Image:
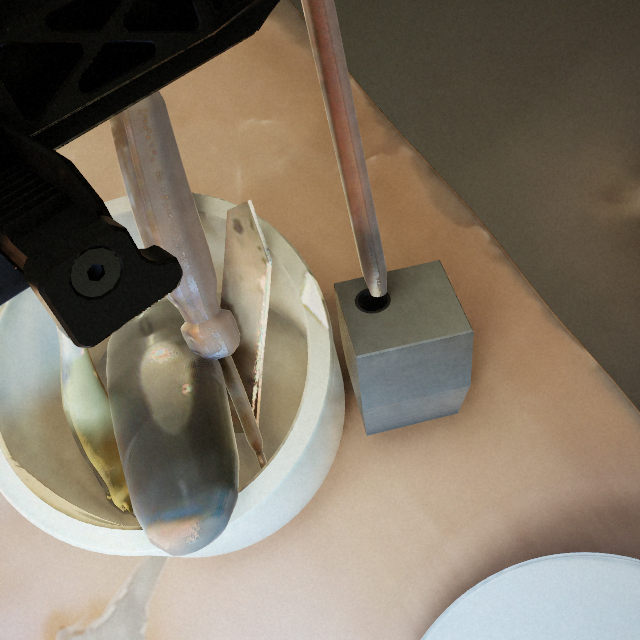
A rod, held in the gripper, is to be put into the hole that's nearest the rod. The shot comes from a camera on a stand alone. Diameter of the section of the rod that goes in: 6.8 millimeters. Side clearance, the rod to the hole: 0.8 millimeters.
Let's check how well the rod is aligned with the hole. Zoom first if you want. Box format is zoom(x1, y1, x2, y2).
zoom(310, 200, 440, 330)
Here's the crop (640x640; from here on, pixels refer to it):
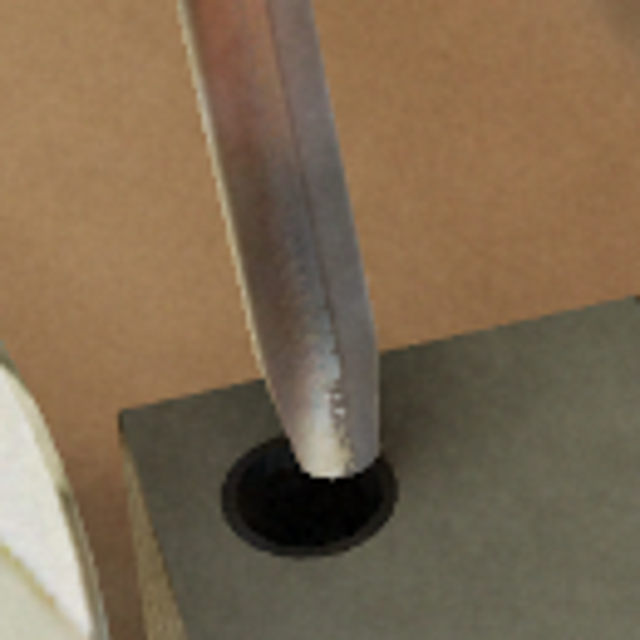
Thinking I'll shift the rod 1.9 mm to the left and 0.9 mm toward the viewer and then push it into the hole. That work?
Not yet. Tilt the rod's rear end 6° to the right and 7° toward the viewer, pivoting on its leading end. Then make that move, and push it straight in.
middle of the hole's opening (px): (308, 493)
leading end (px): (338, 451)
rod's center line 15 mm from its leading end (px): (294, 240)
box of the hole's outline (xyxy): [235, 441, 382, 547]
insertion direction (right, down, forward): [0.11, 0.67, 0.73]
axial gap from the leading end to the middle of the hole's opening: 2.4 mm
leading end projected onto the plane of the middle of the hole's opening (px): (340, 480)
